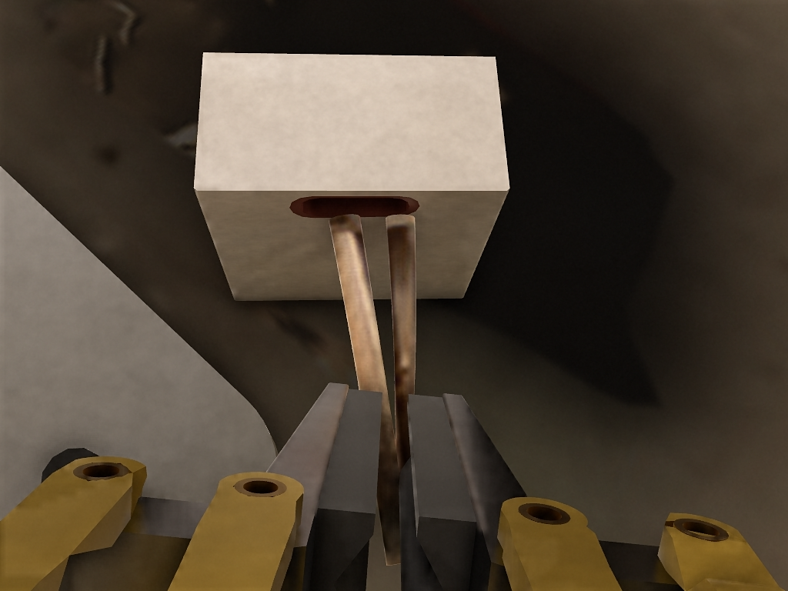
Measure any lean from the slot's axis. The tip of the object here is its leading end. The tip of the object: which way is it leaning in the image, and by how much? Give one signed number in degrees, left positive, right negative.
4°
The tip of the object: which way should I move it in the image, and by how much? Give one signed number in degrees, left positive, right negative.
-4°
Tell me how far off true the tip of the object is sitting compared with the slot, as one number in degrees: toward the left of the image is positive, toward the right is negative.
4°
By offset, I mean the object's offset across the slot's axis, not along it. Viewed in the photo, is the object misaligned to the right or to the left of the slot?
Right
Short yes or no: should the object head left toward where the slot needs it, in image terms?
Yes
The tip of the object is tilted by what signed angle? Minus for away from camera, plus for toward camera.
-2°
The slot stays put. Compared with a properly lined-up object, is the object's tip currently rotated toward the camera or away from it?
The tip is rotated 2° away from the camera.
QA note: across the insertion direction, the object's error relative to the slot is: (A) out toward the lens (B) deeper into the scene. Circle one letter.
B
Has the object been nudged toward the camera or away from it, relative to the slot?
Away from it
